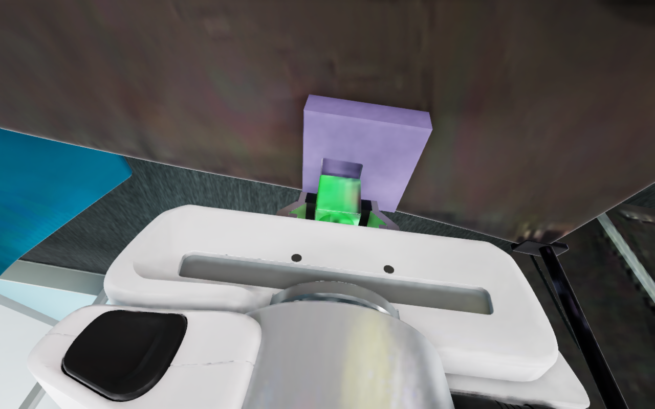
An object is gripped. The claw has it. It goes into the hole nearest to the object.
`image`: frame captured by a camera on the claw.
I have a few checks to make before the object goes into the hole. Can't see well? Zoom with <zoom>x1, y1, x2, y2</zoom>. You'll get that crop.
<zoom>300, 130, 410, 240</zoom>
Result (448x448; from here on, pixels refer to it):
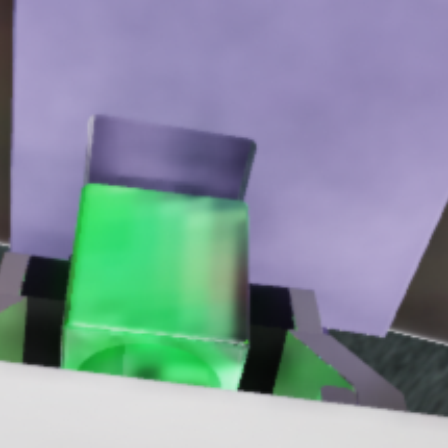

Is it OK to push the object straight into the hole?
No. Swing the object's back end 3° left, pivoting on its leading end. Move the object 0.5 mm left and 3.4 mm closer to the camera. Then slide it straight in.

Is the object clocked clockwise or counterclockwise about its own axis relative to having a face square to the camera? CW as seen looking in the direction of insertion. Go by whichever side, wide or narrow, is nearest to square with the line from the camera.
Clockwise

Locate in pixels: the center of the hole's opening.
[163, 188]

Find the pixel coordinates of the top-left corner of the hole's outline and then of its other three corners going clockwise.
[89, 112], [259, 139], [230, 254], [78, 231]

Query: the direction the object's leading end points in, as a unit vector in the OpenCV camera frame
[0.08, -0.78, 0.62]

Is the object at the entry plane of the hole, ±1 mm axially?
No

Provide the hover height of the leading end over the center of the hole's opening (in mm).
12.8 mm

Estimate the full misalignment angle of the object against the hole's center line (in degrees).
3°
